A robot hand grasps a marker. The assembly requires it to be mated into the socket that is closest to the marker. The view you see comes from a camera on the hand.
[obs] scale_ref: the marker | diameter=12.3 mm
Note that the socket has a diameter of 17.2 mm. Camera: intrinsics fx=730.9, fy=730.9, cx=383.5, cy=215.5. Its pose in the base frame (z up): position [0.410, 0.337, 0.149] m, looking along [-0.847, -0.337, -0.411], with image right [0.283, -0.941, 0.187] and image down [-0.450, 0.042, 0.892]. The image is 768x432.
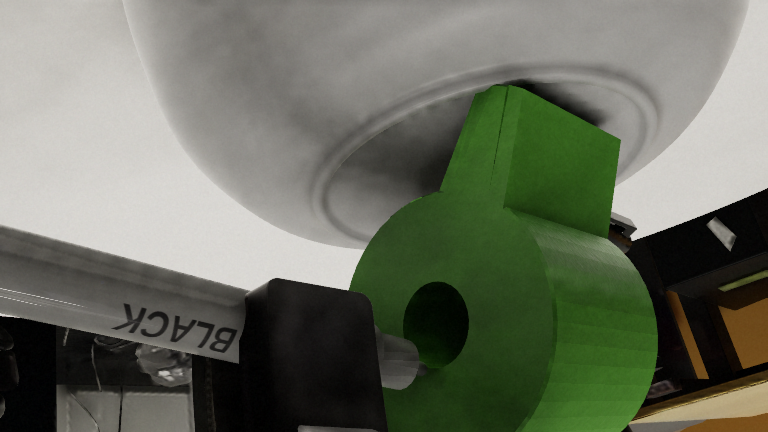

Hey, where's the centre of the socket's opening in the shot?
(434, 324)
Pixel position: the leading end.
(425, 370)
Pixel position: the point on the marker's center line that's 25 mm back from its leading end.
(326, 346)
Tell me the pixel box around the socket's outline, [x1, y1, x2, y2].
[403, 281, 468, 368]
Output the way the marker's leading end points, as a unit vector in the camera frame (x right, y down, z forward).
[0.73, 0.30, 0.61]
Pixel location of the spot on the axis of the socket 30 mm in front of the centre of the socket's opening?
(320, 311)
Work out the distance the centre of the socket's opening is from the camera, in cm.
14.8 cm
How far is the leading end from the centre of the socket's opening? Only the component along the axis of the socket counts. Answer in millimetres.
0.8 mm
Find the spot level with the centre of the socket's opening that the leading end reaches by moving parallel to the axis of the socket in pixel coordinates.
(428, 370)
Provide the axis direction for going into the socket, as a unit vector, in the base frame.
[-0.47, -0.88, 0.00]
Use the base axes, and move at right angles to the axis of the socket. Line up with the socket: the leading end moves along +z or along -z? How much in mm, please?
8.1 mm -z
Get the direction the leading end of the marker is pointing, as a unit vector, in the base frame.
[-0.44, -0.88, 0.15]
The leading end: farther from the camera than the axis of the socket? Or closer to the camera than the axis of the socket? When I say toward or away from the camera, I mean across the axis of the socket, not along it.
Farther
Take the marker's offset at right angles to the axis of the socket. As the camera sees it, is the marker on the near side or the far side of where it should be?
the far side
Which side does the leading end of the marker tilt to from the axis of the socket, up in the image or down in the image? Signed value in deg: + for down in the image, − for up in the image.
8
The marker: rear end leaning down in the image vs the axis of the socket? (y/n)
No
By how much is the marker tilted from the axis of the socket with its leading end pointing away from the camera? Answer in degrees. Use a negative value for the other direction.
-4
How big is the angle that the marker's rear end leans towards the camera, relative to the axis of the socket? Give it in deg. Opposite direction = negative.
-4
